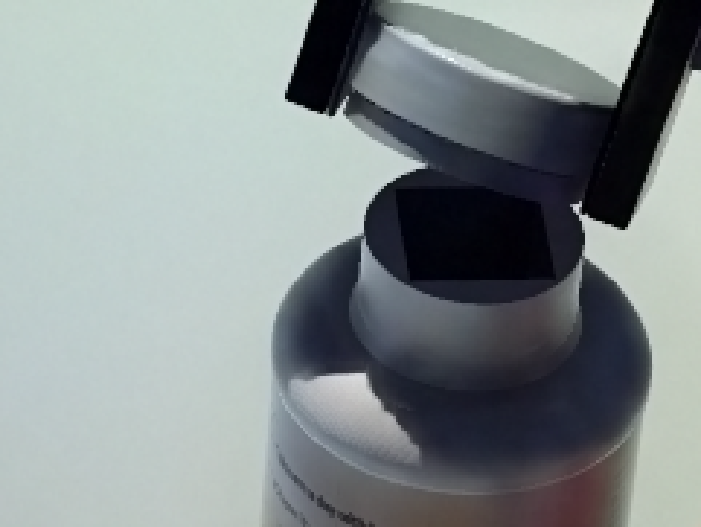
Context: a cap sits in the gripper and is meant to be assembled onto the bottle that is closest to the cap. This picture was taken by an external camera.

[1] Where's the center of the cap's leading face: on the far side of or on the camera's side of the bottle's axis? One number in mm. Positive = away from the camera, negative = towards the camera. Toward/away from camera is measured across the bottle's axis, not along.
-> -0.9
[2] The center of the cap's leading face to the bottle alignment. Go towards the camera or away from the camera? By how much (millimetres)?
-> away, 0.9 mm
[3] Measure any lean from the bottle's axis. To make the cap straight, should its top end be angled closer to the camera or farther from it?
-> It should be angled closer to the camera.
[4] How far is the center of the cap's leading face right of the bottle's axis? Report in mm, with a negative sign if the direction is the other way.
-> -2.7
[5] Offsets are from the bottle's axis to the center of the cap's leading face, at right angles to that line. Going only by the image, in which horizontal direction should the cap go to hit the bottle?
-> Rightward
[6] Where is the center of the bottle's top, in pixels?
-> (474, 232)
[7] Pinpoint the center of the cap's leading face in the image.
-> (462, 154)
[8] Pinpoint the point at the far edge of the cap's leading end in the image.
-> (449, 125)
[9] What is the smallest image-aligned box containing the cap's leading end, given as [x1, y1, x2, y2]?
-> [343, 104, 582, 205]
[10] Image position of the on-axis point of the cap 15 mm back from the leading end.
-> (500, 56)
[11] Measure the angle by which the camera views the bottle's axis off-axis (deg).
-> 51°
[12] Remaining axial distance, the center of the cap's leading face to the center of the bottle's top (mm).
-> 14.8 mm
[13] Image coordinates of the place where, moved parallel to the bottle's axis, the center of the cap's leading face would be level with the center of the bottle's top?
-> (454, 234)
